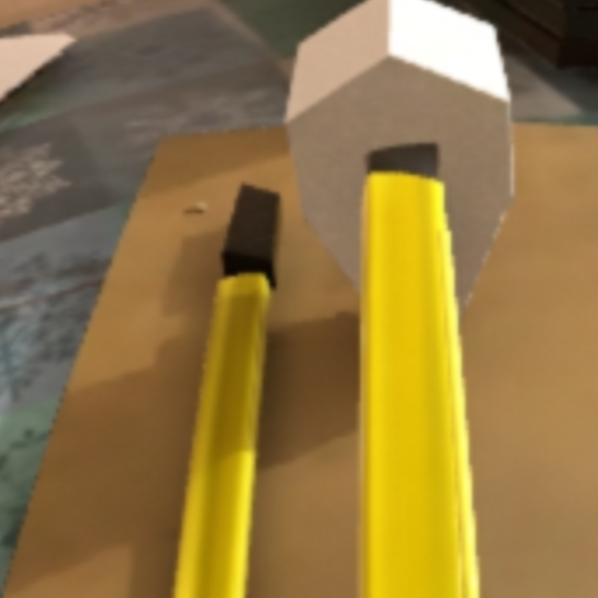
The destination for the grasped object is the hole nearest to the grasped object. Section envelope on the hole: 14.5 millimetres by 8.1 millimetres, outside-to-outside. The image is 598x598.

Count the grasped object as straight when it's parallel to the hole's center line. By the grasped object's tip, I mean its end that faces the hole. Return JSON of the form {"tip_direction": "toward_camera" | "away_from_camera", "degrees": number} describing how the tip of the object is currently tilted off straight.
{"tip_direction": "toward_camera", "degrees": 9.0}
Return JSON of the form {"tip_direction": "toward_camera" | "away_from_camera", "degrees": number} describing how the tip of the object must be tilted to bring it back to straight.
{"tip_direction": "away_from_camera", "degrees": 9.0}
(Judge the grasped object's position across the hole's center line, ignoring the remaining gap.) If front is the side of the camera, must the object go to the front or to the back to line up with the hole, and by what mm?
To the back, 8 mm.
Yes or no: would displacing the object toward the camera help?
No
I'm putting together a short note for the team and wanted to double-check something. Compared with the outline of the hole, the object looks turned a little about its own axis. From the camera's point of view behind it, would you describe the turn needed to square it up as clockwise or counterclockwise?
Counterclockwise
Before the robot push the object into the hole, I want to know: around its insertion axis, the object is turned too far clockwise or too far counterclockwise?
Too far clockwise
